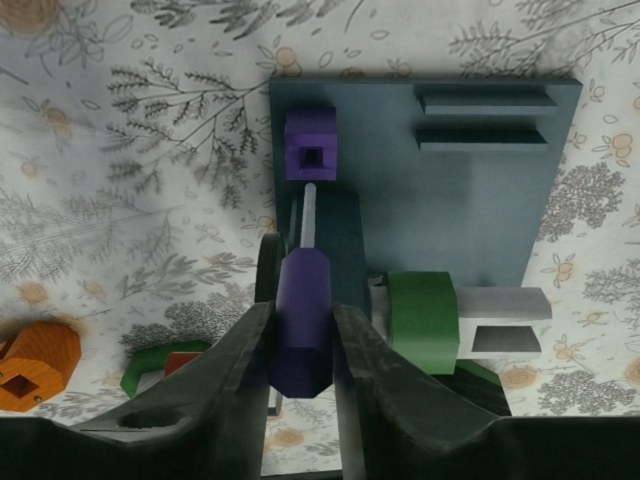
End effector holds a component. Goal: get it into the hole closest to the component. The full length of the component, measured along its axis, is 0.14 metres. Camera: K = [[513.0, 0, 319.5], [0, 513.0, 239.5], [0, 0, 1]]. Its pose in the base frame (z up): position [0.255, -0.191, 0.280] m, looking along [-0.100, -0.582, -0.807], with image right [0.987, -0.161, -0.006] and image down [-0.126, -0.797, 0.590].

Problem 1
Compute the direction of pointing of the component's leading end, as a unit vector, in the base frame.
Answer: [-0.04, -0.19, -0.98]
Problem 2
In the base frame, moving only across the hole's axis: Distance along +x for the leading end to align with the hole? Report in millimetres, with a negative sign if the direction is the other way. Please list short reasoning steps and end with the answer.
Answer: Move right ≈ -0.4 mm, along [0.98, -0.21, 0.00]
Move to the far side ≈ -8.5 mm, along [-0.21, -0.98, 0.00]
x: -0.4 × 0.98 + -8.5 × -0.21 = 1.4 mm
Answer: 1.4
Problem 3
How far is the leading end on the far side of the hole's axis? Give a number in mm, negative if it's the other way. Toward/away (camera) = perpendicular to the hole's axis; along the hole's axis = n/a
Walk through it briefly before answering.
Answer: Leading end at (310, 186), hole at (311, 157)
Gap along the axis ≈ 14.4 mm
Pushed straight in, it lands at (311, 172)
Its miss has a component of 14.9 px to the far side
Scale that way ≈ 1.75 px/mm
Offset = 14.9 / 1.75 = 8.5 mm
Answer: 8.5
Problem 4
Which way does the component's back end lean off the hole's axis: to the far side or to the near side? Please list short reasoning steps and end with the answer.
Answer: If it were straight, the component would be seen about 30° from end-on
It's seen about 19° from end-on
Its back end leans 30 - 19 = 11° to the near side, so its leading end points to the far side
Answer: near side
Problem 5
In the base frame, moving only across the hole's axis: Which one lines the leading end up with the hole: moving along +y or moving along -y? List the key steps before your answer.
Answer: Move right ≈ -0.4 mm, along [0.98, -0.21, 0.00]
Move to the far side ≈ -8.5 mm, along [-0.21, -0.98, 0.00]
y: -0.4 × -0.21 + -8.5 × -0.98 = 8.4 mm
Answer: +y
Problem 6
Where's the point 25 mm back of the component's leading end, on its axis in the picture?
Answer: (309, 205)
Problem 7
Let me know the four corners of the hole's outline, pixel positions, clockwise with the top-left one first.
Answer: (299, 147), (322, 147), (322, 167), (300, 167)
